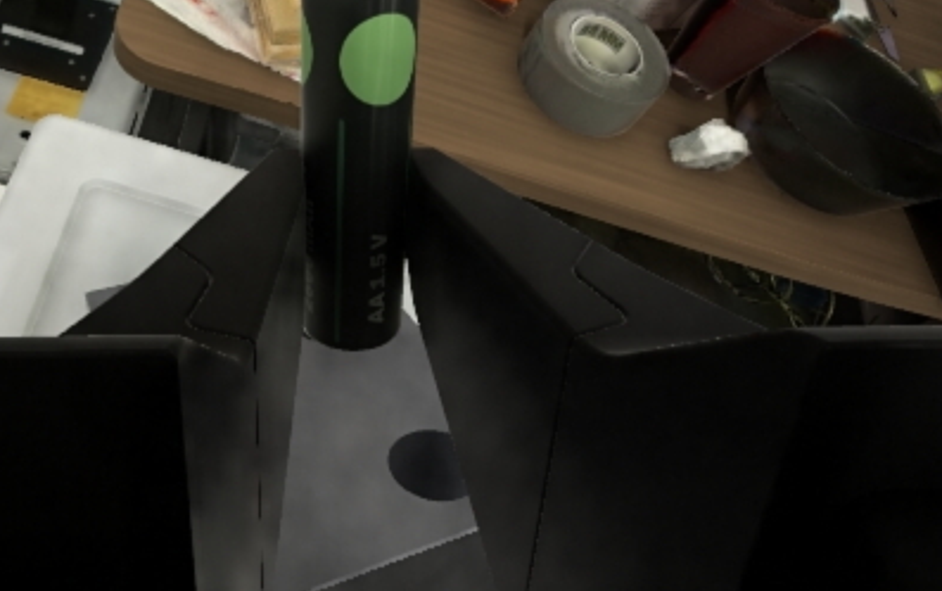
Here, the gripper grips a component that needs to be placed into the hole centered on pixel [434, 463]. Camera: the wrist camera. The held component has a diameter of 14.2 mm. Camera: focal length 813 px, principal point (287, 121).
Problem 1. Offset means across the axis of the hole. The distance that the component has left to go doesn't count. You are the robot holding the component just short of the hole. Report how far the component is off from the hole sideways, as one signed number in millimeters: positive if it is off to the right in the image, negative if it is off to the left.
-14 mm
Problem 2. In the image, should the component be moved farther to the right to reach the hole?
Yes
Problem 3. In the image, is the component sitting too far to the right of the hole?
No
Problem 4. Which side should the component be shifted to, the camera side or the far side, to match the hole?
The far side, 7 mm.
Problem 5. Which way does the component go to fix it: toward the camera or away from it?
Away from the camera, 7 mm.
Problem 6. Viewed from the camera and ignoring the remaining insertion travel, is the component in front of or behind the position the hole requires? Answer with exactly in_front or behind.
in_front
